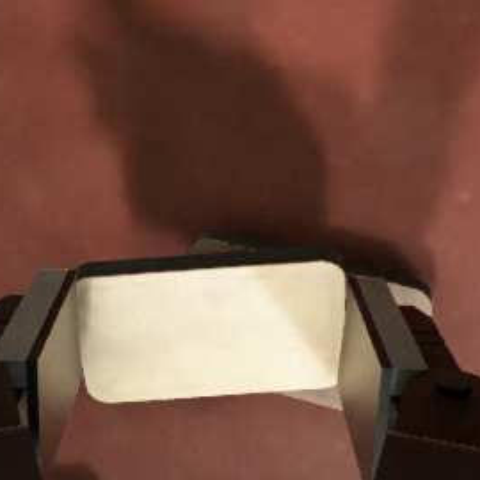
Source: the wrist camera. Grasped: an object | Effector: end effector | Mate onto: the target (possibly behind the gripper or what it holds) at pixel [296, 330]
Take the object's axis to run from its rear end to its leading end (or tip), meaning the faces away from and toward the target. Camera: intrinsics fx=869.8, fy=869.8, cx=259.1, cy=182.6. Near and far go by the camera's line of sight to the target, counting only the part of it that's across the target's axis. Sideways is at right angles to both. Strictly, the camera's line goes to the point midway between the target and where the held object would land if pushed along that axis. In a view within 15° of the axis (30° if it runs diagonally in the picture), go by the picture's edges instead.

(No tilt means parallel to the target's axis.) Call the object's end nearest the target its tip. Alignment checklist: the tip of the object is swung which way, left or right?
left
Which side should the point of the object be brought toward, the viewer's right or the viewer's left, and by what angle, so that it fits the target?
The viewer's right, 20°
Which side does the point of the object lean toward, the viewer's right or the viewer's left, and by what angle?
The viewer's left, 20°
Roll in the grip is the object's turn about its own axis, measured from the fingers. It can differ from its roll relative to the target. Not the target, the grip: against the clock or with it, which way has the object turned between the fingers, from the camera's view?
against
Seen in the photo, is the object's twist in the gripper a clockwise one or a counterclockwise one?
It's a counterclockwise twist.
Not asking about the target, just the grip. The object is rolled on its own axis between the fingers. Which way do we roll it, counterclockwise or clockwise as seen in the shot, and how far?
Clockwise, 7°
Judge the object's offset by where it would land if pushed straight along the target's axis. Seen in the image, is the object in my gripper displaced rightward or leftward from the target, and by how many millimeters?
Leftward, 14.9 mm
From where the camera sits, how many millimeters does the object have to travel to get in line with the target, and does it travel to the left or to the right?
14.9 mm, to the right
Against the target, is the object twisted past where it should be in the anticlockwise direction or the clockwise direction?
anticlockwise
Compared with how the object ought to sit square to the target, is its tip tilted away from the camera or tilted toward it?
Toward it
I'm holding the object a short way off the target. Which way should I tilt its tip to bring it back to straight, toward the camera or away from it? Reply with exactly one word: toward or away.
away
